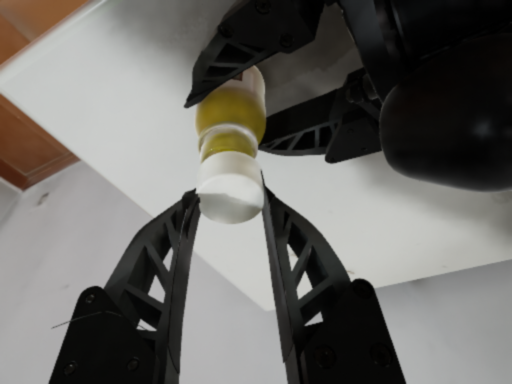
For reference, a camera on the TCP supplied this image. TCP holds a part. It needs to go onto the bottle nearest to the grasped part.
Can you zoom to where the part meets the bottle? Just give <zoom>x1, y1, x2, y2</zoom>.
<zoom>170, 120, 290, 240</zoom>
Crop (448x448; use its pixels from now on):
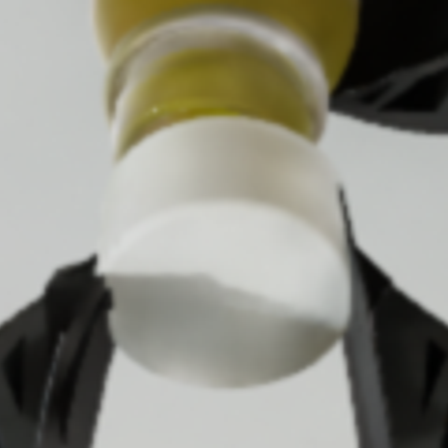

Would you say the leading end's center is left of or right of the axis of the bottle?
right

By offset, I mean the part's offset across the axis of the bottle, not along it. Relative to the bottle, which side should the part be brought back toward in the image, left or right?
Left

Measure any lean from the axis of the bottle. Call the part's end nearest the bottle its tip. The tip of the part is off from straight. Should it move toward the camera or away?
toward

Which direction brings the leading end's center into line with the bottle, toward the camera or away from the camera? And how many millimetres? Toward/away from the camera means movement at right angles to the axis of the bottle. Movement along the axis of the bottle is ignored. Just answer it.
away, 3.0 mm

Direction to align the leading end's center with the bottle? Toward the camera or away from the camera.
away

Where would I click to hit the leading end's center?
(226, 214)

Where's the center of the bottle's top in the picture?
(214, 179)

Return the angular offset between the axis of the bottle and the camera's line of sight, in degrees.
43°

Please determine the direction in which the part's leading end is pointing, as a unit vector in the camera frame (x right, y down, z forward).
[-0.06, -0.68, 0.73]

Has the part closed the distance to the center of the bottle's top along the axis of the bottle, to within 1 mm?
no

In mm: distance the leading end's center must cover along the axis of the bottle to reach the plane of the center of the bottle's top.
9.7 mm

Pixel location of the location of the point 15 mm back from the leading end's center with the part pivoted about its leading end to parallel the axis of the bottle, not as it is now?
(219, 303)

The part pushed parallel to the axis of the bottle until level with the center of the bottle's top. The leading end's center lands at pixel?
(231, 164)
